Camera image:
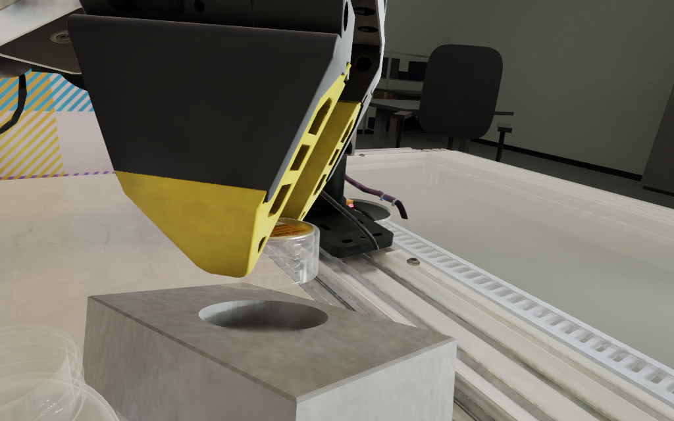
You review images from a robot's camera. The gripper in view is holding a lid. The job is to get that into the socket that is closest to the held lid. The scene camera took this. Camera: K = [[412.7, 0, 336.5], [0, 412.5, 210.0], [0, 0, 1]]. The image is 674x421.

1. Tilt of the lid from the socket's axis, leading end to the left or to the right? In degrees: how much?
2° right
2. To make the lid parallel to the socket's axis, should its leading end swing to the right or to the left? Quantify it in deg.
2° left
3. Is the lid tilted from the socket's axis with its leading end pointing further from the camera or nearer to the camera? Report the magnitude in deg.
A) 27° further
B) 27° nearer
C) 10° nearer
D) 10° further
D
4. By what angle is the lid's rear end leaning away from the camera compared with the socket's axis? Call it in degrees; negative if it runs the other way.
-10
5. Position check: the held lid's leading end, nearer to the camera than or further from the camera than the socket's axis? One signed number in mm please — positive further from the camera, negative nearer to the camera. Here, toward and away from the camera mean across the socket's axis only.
0.4
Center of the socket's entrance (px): (265, 313)
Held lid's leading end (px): (260, 269)
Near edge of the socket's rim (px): (264, 331)
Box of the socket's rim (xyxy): [198, 300, 328, 331]
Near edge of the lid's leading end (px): (258, 290)
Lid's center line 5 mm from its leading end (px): (260, 255)
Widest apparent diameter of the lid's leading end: 118 px
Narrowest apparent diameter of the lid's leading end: 35 px
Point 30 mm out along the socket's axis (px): (271, 224)
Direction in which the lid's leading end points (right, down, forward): [-0.06, 0.99, 0.16]
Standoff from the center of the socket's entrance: 14.5 mm
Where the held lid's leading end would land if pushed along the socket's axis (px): (257, 313)
